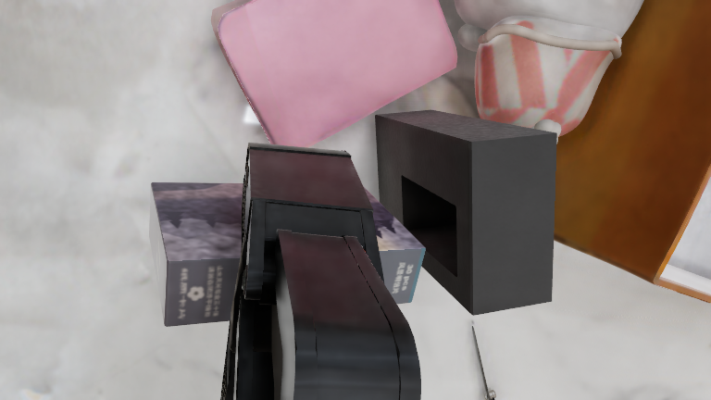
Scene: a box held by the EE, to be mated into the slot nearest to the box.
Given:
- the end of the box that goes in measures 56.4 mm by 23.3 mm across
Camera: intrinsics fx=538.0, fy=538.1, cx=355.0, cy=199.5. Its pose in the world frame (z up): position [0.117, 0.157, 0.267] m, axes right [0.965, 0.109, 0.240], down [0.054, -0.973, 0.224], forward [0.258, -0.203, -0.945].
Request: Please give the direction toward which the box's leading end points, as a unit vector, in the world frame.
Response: [0.98, 0.01, -0.19]

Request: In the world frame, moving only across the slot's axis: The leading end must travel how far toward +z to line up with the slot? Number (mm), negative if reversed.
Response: -1.3

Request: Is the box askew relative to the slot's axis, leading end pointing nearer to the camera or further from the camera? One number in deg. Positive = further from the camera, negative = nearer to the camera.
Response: 14

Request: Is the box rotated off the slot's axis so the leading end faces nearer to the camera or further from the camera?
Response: further

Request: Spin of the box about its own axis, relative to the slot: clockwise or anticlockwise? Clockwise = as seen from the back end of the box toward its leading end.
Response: clockwise

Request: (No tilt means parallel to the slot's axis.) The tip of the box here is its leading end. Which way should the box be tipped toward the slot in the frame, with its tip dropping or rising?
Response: rising

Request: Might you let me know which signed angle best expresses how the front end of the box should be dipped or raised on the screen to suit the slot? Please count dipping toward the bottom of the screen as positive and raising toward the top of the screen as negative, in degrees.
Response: -5°

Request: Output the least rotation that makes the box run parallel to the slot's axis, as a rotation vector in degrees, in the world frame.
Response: [2, -11, 9]

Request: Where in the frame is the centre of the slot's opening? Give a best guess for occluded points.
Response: [426, 220]

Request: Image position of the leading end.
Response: [385, 238]

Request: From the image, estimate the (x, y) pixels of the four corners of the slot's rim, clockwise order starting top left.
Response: [401, 174], [456, 206], [457, 278], [403, 231]

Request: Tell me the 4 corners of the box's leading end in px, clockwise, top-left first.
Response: [362, 183], [427, 248], [412, 303], [352, 231]

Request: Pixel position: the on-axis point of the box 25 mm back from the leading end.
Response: [327, 240]

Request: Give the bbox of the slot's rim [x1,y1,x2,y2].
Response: [401, 174, 457, 278]

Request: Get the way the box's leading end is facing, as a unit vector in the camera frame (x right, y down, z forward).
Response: [0.90, 0.00, 0.43]

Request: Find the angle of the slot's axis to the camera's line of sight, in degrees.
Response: 70 degrees

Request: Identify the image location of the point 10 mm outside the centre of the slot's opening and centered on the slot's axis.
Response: [402, 223]

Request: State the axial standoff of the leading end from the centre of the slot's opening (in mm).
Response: 17.9 mm

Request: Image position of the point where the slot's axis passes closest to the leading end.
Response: [383, 226]

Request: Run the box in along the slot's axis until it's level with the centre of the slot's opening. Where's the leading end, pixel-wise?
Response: [427, 232]

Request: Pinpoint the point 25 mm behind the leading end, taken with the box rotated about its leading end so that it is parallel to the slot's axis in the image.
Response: [323, 247]
